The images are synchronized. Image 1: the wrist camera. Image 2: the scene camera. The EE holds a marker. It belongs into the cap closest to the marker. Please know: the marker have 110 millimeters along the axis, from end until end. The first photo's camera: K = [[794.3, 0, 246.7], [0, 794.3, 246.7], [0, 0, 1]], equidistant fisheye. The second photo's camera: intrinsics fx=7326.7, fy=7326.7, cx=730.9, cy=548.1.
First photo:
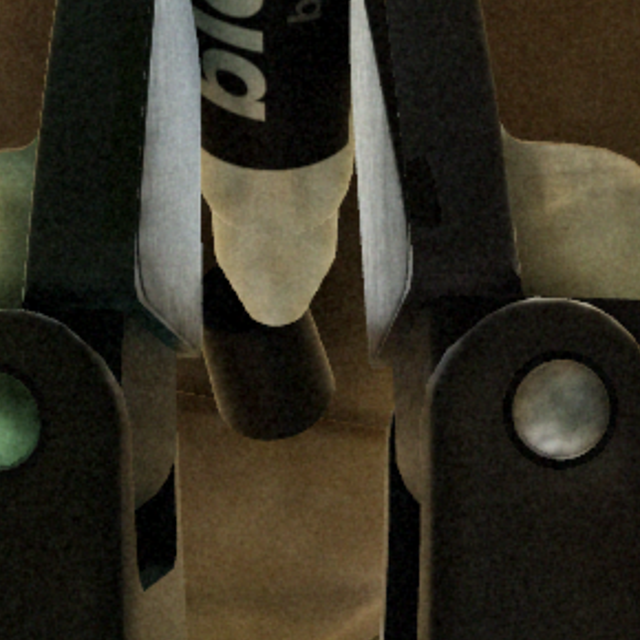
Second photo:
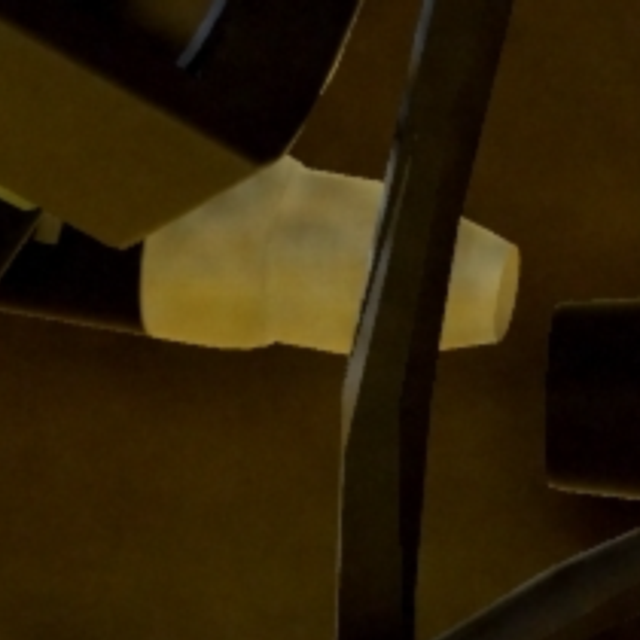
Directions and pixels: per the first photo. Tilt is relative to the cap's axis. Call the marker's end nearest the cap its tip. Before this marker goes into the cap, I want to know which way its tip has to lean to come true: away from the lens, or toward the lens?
Toward the lens

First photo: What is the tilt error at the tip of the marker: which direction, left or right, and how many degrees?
Left, 9.5°

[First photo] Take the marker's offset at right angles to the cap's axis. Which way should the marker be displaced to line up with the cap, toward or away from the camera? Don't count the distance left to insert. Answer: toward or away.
away

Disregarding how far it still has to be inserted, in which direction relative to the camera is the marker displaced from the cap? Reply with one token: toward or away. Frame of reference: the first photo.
toward

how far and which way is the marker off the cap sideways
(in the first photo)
3.7 mm right

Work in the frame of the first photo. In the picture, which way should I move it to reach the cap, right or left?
left
